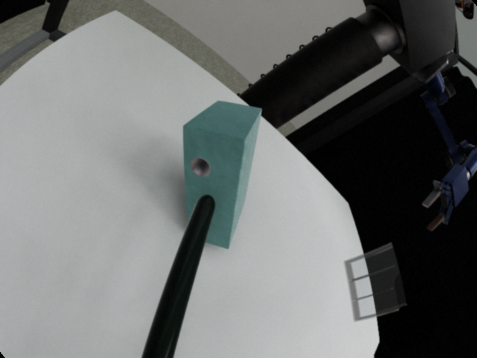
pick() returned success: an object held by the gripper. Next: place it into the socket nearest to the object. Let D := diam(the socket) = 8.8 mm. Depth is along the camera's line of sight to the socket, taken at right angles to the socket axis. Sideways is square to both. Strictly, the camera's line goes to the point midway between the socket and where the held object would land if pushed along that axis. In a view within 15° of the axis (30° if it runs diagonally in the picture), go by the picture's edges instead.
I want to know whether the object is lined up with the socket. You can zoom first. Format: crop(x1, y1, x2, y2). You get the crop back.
crop(150, 110, 280, 240)
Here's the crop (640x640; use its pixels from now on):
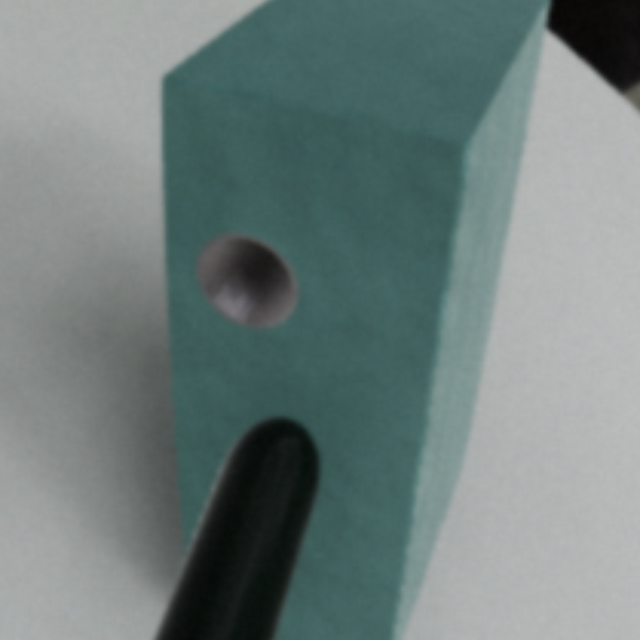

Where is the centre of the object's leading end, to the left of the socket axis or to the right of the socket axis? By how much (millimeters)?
9.6 mm right

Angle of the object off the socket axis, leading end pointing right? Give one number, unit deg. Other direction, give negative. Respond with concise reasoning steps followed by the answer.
Leading end at (288, 427)
10 mm back along its center line: (256, 518)
If it were straight, that would be at (240, 513)
The difference has a component of 15.7 px right
At about 13.65 px/mm, that's 15.7 / 13.65 = 1.2 mm
Its back end leans asin(1.2 / 10) = 7° that way, so its leading end points left
Answer: -7

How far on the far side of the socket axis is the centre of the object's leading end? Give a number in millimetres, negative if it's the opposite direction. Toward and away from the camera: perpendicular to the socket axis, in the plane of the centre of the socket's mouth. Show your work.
Leading end at (288, 427), socket at (246, 281)
Gap along the axis ≈ 11.3 mm
Pushed straight in, it lands at (333, 347)
Its miss has a component of 6.8 px to the far side
Scale that way ≈ 8.64 px/mm
Offset = 6.8 / 8.64 = 0.8 mm
Answer: 0.8

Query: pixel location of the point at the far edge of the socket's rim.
(227, 314)

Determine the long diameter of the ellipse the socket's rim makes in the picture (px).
100

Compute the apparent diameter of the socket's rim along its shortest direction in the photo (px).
76

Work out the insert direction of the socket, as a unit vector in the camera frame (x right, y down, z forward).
[0.24, -0.56, 0.79]

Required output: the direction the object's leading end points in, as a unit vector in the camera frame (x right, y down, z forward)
[0.13, -0.60, 0.79]

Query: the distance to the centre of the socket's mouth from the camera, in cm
8.8 cm
